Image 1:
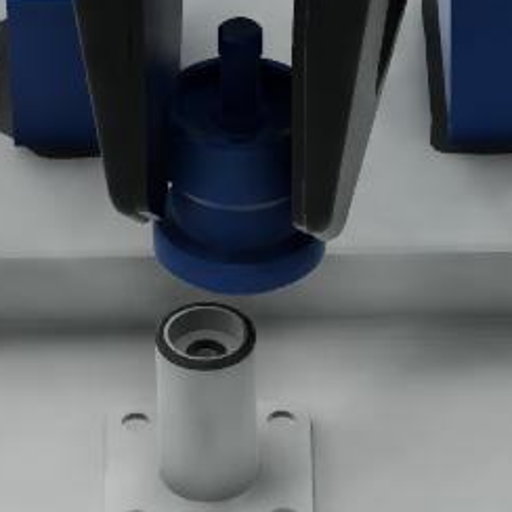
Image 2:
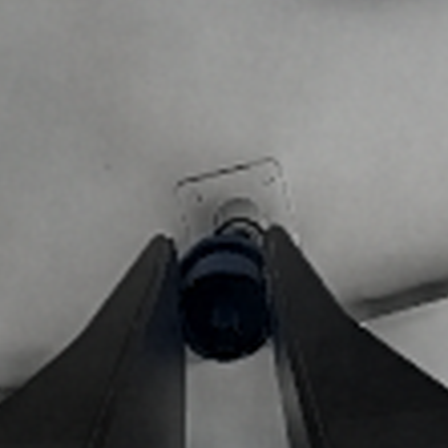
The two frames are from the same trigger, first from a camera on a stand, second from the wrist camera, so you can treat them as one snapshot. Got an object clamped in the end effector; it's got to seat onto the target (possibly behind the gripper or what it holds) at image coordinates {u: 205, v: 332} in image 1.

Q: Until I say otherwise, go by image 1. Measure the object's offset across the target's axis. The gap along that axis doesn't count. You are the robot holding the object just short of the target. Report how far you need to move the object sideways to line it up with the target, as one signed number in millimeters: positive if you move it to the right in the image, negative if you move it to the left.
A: -3.0 mm
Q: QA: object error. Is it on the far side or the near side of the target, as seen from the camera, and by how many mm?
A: Far side, 2.7 mm
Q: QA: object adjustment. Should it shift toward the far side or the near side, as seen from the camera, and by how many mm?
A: Near side, 2.7 mm
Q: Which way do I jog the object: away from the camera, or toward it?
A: toward
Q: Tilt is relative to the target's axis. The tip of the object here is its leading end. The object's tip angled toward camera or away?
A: toward
